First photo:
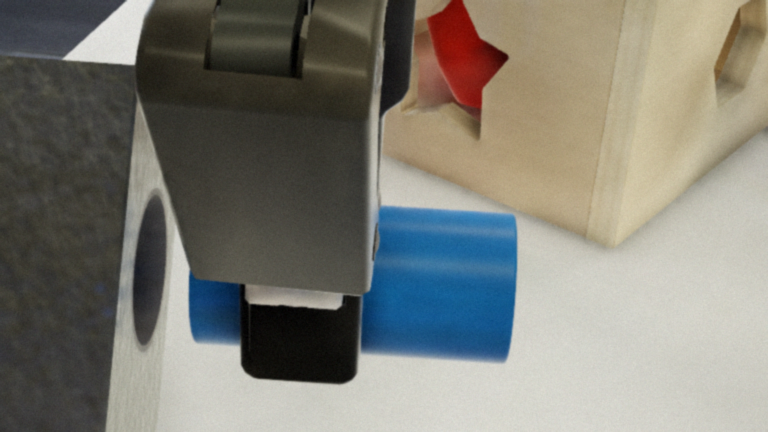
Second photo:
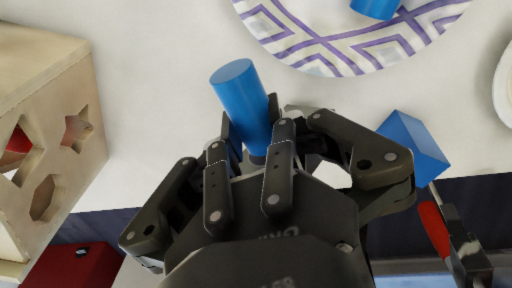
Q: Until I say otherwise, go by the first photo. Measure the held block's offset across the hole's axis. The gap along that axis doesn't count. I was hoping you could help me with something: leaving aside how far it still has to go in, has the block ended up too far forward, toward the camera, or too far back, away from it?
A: forward

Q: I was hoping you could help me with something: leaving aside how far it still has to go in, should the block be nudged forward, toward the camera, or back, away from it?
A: back

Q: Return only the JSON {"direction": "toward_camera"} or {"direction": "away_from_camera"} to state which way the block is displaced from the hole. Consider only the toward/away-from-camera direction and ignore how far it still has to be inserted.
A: {"direction": "toward_camera"}

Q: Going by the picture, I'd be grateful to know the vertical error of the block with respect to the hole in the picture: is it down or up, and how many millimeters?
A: Up, 1.0 mm
